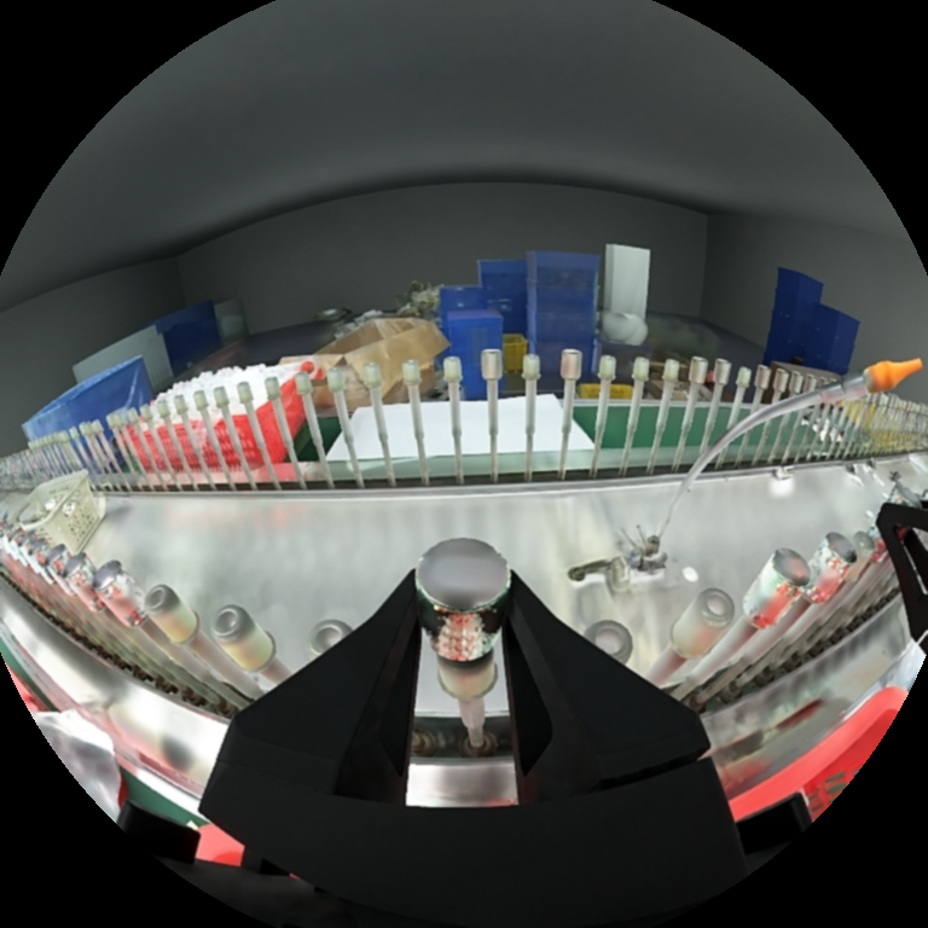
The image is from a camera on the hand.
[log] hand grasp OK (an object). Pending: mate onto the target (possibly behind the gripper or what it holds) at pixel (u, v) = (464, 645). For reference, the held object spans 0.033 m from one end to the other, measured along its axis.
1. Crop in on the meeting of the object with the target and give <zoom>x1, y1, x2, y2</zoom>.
<zoom>360, 540, 530, 710</zoom>
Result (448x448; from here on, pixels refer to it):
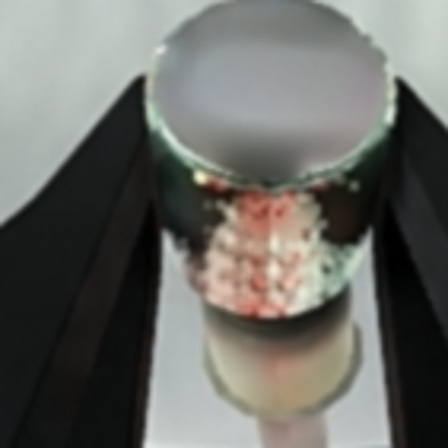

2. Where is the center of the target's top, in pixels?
[273, 278]

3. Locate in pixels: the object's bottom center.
[266, 227]

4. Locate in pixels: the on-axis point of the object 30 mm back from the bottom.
[270, 93]

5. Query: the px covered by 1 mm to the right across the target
7.8

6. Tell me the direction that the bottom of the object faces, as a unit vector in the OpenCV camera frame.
[-0.02, 0.81, 0.58]

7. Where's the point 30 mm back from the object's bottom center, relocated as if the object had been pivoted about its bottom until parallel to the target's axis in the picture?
[250, 89]

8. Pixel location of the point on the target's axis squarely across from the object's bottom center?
[271, 259]

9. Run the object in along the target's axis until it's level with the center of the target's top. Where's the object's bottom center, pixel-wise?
[269, 246]

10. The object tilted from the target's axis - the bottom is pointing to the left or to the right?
Left

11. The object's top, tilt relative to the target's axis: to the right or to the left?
Right

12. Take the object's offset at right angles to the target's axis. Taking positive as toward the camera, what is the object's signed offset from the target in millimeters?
-5 mm

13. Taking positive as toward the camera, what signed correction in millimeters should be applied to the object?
+5 mm
